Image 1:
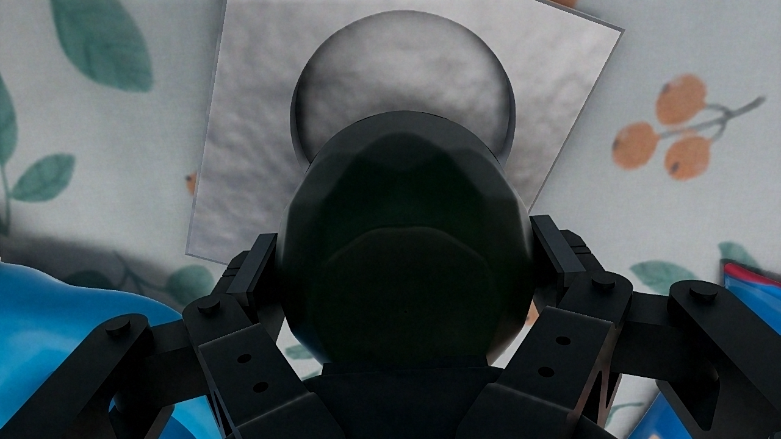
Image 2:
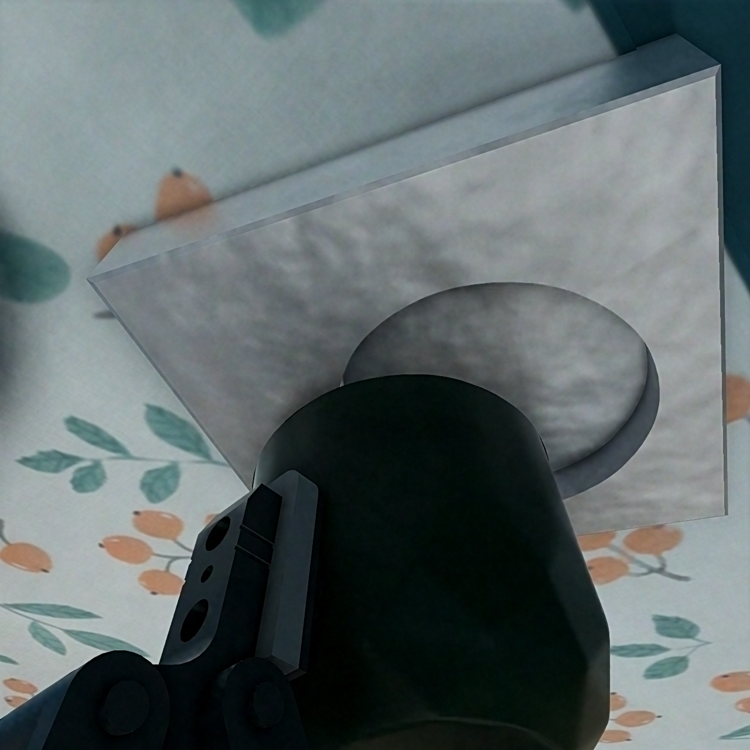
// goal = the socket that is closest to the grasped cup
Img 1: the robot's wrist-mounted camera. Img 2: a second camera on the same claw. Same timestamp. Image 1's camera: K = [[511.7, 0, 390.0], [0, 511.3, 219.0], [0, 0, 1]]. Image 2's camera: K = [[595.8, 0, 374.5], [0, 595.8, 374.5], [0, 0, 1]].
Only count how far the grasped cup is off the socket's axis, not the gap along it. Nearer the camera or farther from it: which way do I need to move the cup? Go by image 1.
Nearer the camera.
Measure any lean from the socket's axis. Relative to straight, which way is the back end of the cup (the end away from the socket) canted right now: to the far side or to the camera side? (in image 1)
Camera side
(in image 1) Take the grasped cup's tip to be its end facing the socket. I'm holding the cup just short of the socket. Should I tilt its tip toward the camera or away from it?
Toward the camera.
